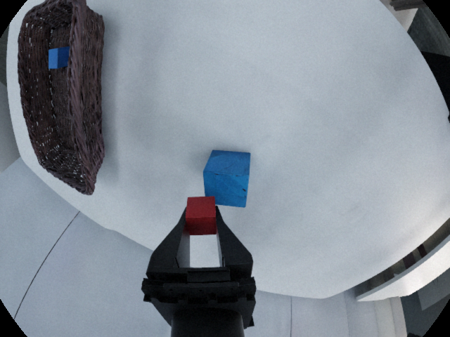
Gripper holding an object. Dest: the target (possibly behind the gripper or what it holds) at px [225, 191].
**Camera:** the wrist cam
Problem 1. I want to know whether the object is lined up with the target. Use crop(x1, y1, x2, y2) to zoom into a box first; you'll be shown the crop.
crop(130, 120, 260, 250)
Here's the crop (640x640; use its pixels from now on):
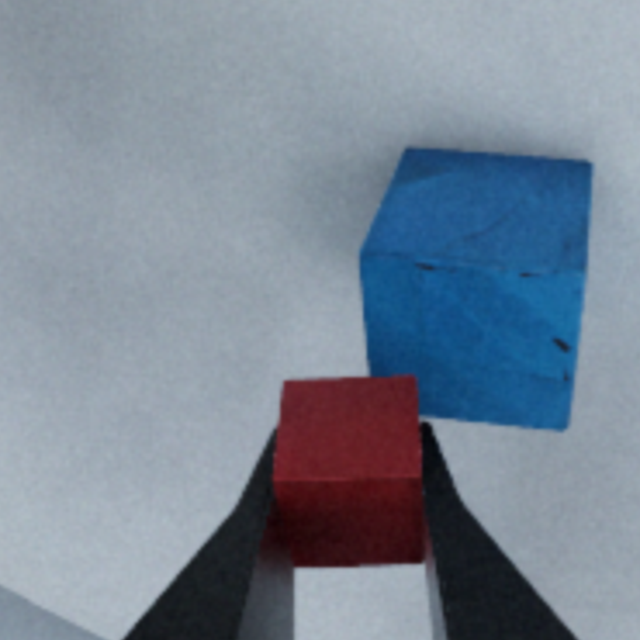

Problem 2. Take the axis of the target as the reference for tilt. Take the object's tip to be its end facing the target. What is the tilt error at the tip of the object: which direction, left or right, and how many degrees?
Left, 13°

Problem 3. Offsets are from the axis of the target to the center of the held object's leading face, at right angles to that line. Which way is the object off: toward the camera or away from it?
Away from the camera, 13.4 mm.

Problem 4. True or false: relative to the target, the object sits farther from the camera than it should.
True

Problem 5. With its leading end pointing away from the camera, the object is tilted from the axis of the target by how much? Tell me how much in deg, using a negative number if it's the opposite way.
4

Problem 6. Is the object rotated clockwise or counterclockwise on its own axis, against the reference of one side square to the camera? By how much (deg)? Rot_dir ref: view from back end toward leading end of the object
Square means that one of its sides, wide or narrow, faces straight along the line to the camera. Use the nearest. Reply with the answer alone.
5° counterclockwise
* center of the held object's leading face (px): (354, 424)
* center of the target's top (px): (469, 350)
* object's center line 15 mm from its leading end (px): (353, 475)
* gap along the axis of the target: 19.5 mm
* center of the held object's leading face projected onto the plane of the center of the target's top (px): (374, 365)
